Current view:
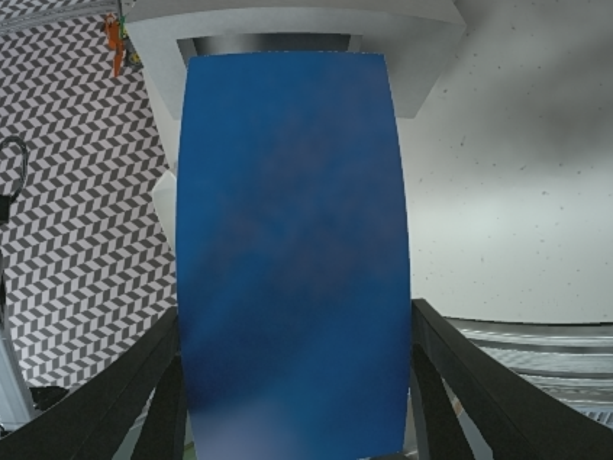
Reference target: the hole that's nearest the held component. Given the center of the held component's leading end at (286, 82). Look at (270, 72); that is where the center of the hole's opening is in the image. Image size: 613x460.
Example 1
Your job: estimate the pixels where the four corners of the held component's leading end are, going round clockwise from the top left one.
(189, 56), (384, 53), (358, 105), (213, 108)

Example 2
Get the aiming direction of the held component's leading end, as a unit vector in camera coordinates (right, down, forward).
[-0.03, -0.98, 0.21]

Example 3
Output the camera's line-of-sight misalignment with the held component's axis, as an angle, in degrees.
59°

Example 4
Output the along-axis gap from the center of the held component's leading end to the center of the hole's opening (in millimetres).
6.6 mm

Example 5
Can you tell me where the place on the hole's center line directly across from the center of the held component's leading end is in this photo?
(269, 83)

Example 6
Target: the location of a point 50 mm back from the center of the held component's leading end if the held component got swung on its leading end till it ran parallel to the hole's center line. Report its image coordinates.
(287, 190)

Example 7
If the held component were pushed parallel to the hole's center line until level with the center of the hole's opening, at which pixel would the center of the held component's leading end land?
(286, 71)

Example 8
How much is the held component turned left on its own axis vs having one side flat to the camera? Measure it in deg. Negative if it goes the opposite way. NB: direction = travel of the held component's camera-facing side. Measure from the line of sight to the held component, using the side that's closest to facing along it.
-1

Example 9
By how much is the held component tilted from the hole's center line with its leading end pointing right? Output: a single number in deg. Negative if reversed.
-1

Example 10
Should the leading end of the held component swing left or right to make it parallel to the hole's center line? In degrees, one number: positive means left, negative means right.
-1

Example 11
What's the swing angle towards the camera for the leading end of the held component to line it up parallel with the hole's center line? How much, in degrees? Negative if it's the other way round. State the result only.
-10

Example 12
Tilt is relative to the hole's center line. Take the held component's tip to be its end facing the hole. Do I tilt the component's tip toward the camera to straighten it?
No.
